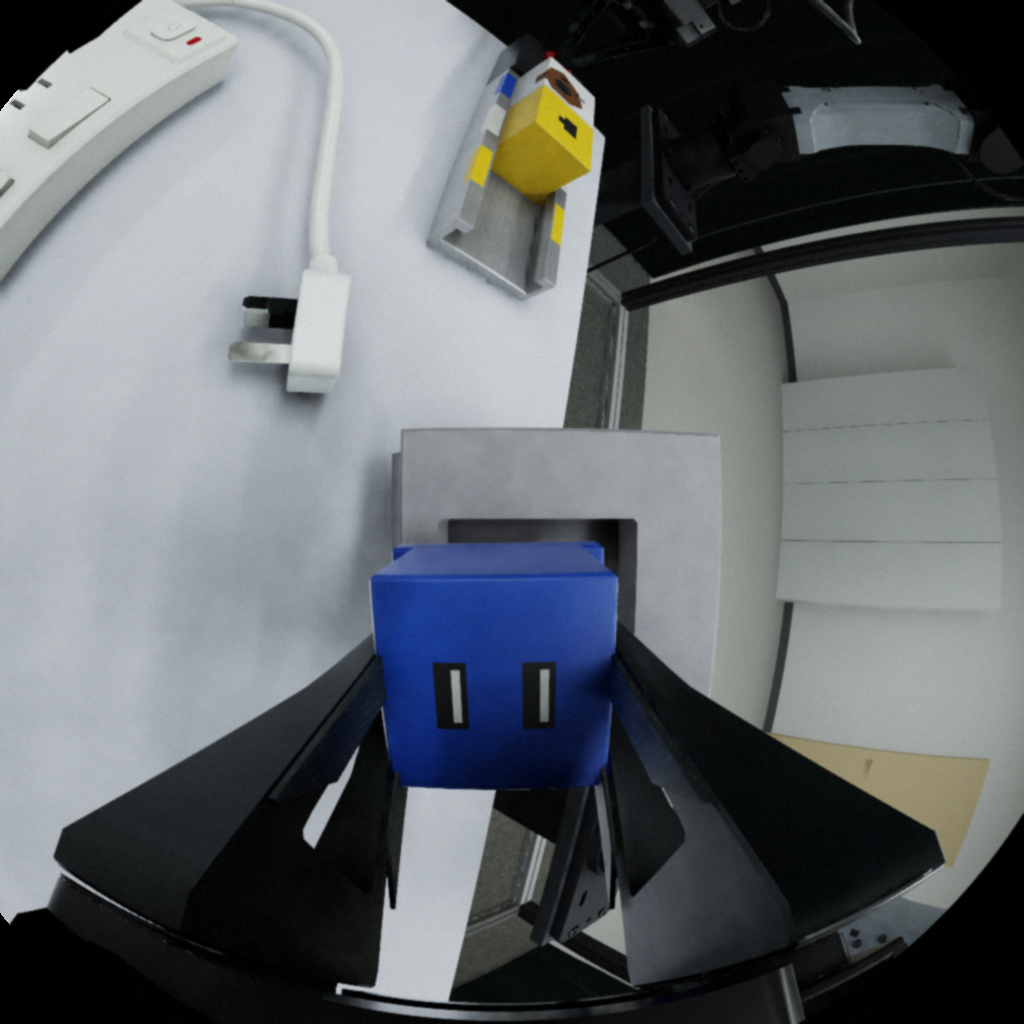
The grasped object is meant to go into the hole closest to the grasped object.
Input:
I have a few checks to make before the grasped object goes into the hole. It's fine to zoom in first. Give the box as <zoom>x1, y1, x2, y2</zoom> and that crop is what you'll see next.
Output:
<zoom>200, 330, 720, 850</zoom>
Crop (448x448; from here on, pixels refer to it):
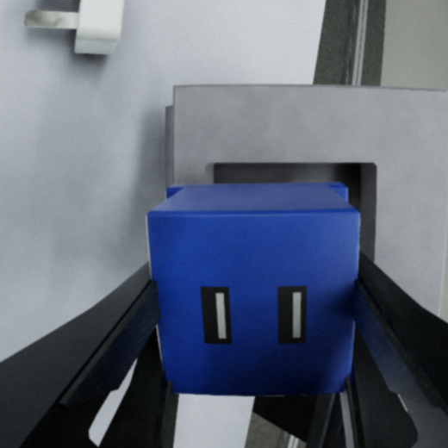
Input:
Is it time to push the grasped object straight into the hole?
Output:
Not yet. Swing the grasped object's tail end 3° up in the image, pivoting on its leading end. Shift the grasped object 11.0 mm right and 5.2 mm up in the image. Then guide it straight in.
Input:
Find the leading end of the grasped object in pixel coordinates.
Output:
(257, 254)
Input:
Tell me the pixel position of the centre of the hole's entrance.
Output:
(292, 236)
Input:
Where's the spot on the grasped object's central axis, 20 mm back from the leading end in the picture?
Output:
(256, 276)
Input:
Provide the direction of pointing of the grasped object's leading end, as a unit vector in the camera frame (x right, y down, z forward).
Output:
[-0.01, -0.06, 1.00]
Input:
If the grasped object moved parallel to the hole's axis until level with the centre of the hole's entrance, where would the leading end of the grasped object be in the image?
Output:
(258, 252)
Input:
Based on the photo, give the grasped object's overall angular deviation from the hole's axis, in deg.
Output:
3
